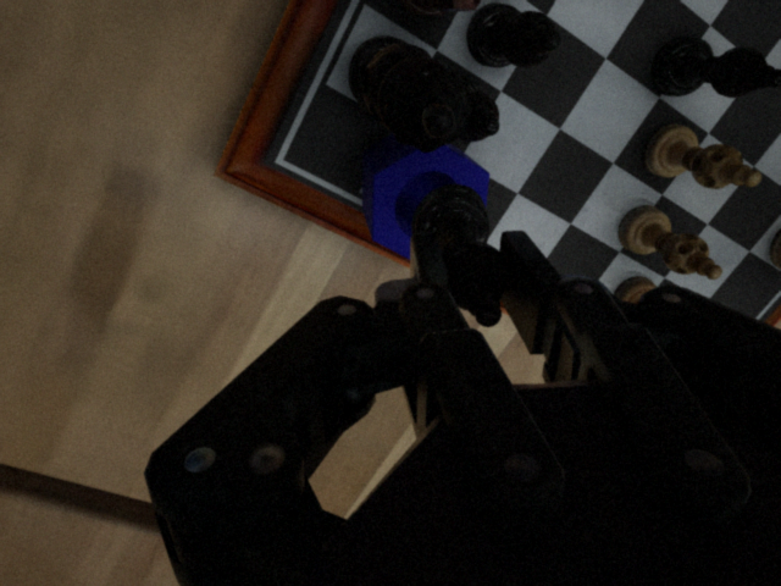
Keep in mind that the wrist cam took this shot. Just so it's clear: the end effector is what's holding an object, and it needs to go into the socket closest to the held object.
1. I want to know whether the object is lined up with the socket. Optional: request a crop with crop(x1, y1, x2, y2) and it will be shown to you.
crop(290, 30, 600, 340)
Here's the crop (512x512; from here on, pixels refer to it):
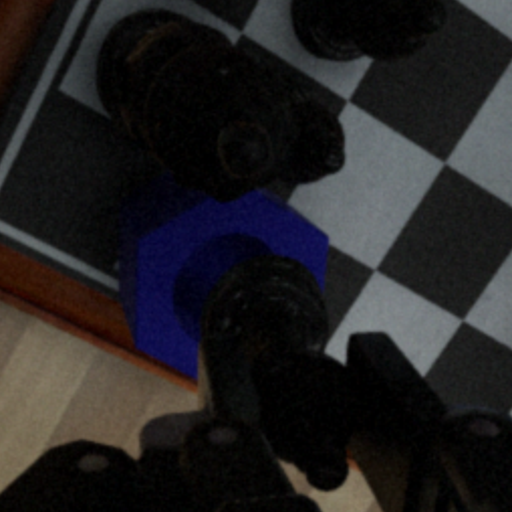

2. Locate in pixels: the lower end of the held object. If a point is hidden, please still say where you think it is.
(265, 318)

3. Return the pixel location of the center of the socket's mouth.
(231, 293)

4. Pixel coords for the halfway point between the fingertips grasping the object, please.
(290, 380)

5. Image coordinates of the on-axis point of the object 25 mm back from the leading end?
(283, 364)

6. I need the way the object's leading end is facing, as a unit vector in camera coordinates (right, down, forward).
[-0.05, -0.48, 0.88]

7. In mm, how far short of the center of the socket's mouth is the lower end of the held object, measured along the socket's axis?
43.3 mm

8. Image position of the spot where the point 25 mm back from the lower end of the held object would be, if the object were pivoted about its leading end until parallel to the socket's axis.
(295, 359)

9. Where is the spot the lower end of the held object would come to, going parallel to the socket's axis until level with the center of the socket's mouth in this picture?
(226, 266)

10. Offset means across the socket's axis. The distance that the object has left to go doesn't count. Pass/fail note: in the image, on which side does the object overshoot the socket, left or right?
Left

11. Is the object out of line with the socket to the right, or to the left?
left

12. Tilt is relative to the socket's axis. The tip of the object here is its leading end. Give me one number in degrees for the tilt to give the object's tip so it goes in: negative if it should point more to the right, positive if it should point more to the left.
+5°

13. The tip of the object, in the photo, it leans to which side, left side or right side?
right

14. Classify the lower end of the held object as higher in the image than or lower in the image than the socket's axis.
Higher

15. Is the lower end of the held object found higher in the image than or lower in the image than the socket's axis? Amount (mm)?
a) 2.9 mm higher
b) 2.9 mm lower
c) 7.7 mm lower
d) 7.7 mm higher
d

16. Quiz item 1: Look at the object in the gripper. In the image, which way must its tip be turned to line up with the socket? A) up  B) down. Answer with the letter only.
B

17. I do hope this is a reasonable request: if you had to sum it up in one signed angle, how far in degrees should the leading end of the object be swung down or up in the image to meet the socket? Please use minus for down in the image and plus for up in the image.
-2°
